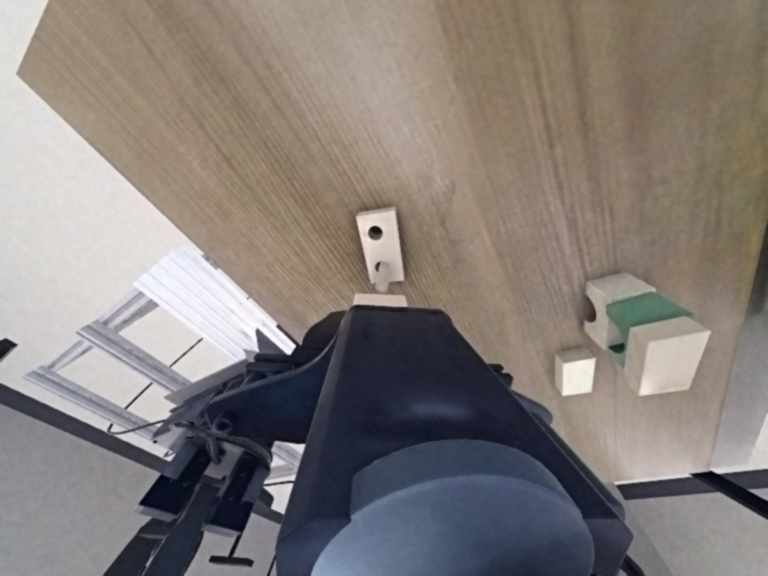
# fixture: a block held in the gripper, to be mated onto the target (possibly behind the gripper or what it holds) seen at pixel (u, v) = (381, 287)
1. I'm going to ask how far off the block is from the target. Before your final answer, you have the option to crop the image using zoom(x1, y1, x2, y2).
zoom(320, 250, 420, 350)
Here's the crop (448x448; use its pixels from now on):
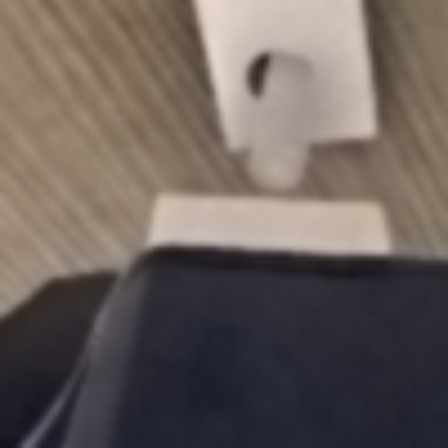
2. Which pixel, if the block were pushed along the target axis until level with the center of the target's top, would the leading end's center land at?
x=279, y=182
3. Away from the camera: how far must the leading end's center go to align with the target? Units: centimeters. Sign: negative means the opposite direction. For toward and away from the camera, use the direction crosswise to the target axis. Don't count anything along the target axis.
-0.2
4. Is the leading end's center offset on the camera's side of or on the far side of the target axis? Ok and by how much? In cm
Far side, 0.2 cm
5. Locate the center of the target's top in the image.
x=276, y=168
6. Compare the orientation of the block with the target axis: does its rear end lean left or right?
Right
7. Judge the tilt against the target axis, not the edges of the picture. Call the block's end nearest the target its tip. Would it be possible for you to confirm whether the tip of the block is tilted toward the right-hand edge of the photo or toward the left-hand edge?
It is tilted toward the left-hand edge.
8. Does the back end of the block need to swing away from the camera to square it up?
Yes
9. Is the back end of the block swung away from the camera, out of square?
No
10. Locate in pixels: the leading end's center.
x=264, y=288
